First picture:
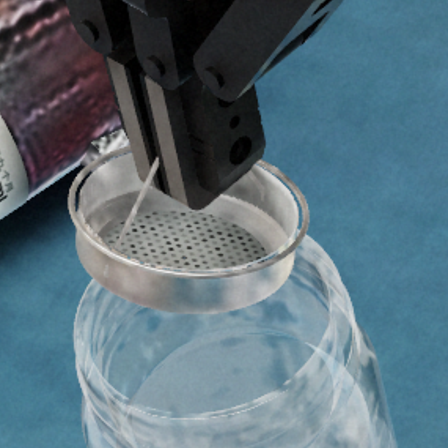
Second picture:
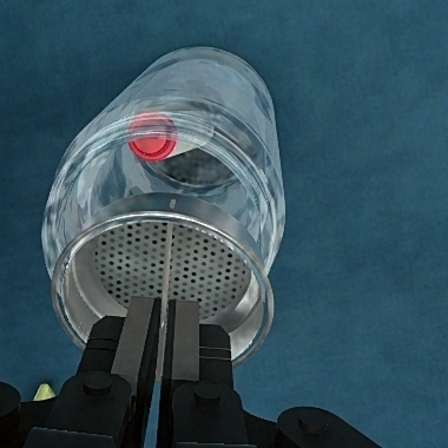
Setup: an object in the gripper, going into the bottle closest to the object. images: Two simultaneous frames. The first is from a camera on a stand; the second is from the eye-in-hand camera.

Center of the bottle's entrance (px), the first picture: (207, 314)
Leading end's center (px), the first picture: (184, 259)
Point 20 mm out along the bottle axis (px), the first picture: (190, 253)
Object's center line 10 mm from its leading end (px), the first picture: (187, 220)
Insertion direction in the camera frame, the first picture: [0.17, 0.59, 0.79]
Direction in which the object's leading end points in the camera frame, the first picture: [-0.09, 0.78, 0.62]
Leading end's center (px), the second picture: (169, 265)
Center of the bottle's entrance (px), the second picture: (156, 241)
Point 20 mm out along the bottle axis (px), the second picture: (147, 267)
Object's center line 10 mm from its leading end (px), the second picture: (163, 293)
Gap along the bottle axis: 14 mm
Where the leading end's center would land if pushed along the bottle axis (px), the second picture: (174, 248)
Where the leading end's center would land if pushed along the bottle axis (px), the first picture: (195, 301)

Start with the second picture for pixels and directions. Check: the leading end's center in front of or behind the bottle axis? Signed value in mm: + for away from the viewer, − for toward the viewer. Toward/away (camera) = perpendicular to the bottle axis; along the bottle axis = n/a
0

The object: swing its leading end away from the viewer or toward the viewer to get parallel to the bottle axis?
Away

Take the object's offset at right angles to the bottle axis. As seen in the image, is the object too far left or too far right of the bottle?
Too far right
